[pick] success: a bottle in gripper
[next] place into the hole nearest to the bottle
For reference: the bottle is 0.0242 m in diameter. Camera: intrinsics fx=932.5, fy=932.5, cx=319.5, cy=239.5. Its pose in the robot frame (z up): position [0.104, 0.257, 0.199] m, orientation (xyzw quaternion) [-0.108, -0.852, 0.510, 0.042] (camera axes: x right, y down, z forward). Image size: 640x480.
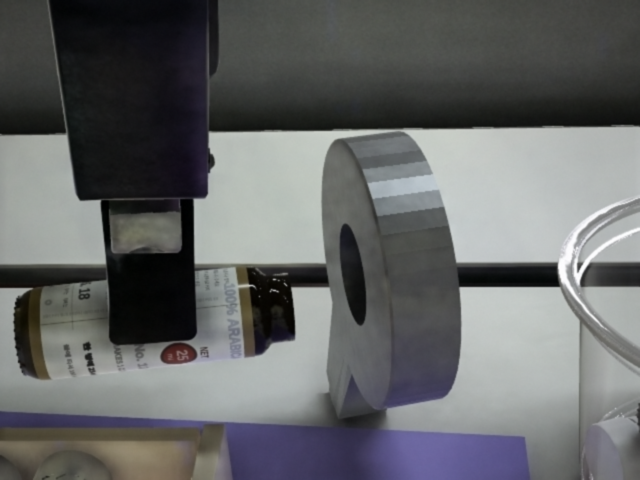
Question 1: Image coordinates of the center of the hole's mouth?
(352, 274)
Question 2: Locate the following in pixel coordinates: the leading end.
(290, 306)
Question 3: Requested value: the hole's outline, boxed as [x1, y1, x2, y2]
[339, 223, 366, 325]
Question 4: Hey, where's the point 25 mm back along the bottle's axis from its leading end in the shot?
(197, 316)
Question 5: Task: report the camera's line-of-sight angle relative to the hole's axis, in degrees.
77.9
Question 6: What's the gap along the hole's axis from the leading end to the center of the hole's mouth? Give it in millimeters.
17.6 mm
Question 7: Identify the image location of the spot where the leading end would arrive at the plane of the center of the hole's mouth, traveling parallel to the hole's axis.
(354, 296)
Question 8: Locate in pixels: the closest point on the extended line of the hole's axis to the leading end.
(288, 284)
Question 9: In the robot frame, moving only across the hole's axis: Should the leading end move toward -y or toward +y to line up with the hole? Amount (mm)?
1.6 mm -y
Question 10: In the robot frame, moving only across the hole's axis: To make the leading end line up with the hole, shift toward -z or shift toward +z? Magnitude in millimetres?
6.1 mm +z
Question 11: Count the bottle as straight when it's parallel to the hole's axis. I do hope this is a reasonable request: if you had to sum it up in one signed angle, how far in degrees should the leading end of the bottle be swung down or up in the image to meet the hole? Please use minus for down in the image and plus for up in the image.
+2.9°
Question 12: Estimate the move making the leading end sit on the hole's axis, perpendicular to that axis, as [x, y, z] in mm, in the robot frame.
[0.0, -1.6, 6.1]
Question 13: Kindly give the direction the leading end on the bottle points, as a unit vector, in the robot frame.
[-1.00, 0.08, -0.01]
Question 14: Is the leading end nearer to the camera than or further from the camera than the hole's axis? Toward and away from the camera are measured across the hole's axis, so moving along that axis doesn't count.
further
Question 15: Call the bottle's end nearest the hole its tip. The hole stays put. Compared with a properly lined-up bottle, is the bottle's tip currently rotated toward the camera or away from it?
The tip is rotated 3.4° toward the camera.
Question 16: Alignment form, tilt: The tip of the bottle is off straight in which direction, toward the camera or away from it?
The tip is off straight by 3.4° toward the camera.
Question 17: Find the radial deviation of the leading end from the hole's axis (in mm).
6.3
